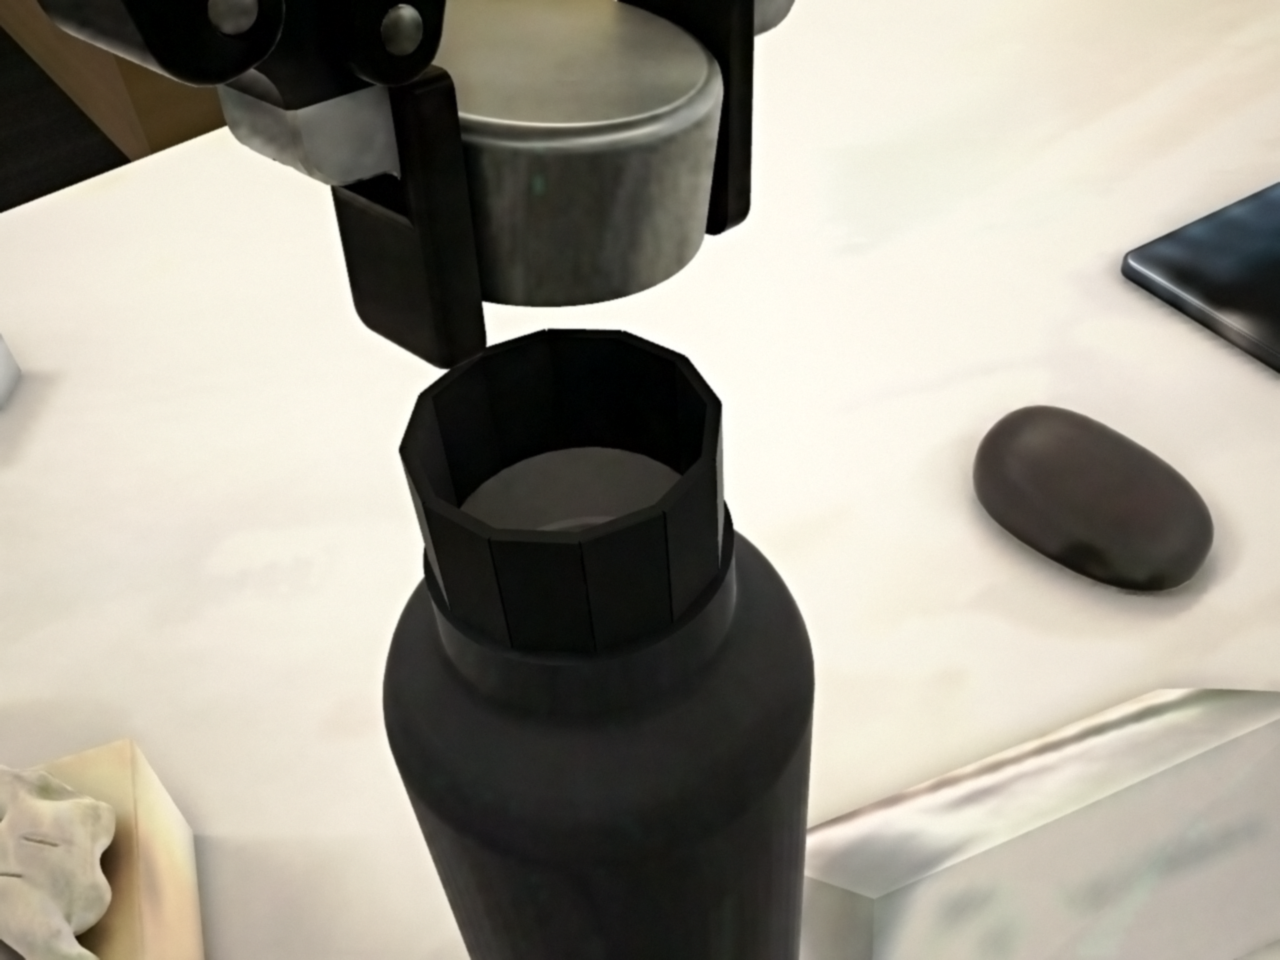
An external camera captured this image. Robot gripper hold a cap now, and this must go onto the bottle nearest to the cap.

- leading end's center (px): (533, 213)
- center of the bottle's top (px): (561, 424)
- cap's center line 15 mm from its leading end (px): (536, 114)
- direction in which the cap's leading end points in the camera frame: [-0.08, 0.75, 0.65]
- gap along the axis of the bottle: 14.4 mm
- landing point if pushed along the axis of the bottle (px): (545, 294)
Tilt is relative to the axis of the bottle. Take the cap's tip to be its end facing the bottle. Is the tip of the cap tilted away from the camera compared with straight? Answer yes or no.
no
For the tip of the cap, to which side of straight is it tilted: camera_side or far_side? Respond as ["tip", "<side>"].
["tip", "camera_side"]
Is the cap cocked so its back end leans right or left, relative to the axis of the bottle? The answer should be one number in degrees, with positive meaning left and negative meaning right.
-9
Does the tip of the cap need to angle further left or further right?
Further right
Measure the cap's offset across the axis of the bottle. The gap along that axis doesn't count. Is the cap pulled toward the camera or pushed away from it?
pushed
